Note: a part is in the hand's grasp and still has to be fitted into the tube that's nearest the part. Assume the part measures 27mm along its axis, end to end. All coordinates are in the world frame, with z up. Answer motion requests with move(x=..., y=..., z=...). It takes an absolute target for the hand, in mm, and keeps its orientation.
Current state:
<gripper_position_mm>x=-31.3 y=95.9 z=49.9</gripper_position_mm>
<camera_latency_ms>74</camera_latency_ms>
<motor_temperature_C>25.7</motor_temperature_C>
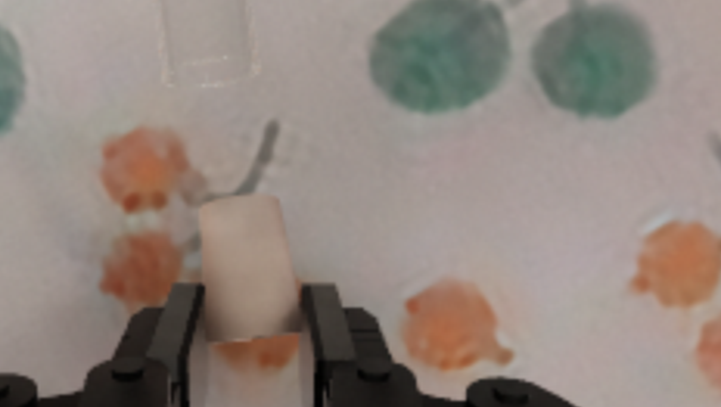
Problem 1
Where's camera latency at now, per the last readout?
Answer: 74 ms
